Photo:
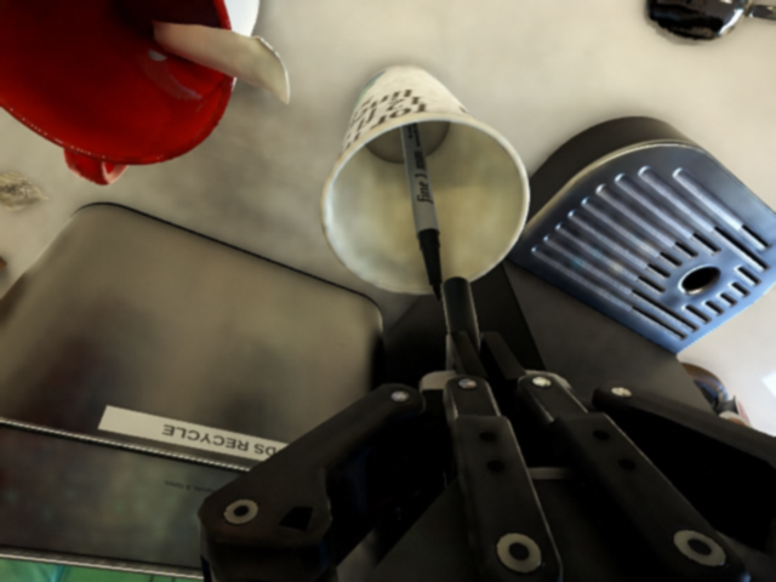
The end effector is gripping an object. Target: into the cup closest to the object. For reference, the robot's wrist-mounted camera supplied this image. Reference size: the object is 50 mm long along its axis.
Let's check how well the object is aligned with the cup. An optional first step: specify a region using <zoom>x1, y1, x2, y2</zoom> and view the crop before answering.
<zoom>200, 100, 590, 490</zoom>
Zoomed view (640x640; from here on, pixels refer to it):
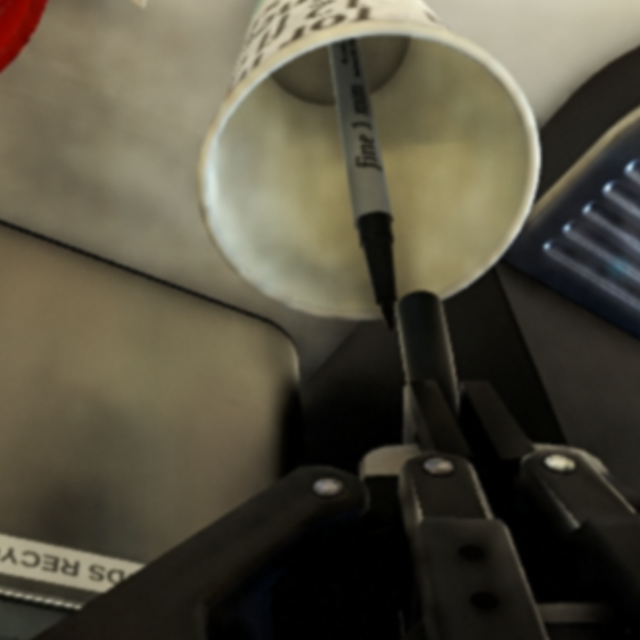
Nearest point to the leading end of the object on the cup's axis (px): (379, 238)
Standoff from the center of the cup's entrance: 19.6 mm
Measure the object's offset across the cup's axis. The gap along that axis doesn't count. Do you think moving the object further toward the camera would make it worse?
No
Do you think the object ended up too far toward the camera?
No
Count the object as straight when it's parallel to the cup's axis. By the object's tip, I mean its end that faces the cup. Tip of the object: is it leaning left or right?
Right.
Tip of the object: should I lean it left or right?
Left.
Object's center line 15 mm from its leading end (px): (426, 348)
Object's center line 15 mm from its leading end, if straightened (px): (429, 347)
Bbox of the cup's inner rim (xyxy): [209, 35, 528, 314]
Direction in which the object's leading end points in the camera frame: [-0.01, -0.67, 0.74]
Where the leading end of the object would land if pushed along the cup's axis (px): (406, 262)
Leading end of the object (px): (419, 307)
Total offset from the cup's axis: 25.5 mm
